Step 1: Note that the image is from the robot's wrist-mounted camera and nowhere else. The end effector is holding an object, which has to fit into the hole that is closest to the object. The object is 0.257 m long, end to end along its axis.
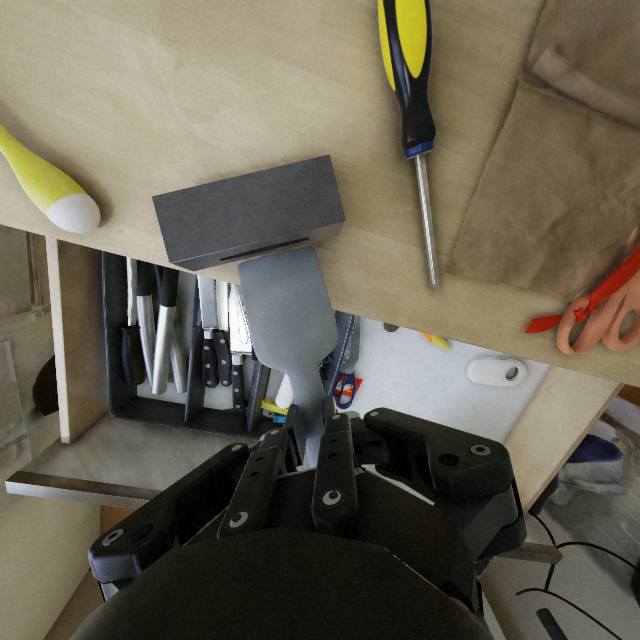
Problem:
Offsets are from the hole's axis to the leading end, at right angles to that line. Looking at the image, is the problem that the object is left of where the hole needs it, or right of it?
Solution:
It's right of it.
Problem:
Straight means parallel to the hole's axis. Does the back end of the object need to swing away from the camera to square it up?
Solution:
Yes
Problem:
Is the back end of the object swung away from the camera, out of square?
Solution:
No
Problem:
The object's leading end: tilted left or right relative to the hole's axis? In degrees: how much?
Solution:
0°
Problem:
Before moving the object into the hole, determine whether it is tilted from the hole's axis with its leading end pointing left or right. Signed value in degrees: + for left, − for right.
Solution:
0
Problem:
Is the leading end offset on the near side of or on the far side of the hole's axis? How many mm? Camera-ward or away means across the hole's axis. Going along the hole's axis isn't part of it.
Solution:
Unclear from this view: probably between 6.0 mm to the far side and 15.0 mm to the far side. A closer look or another angle would help.
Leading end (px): [274, 254]
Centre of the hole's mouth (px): [265, 249]
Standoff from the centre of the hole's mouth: 2.7 mm
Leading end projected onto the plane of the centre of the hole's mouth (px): [273, 250]
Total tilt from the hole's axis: 6°
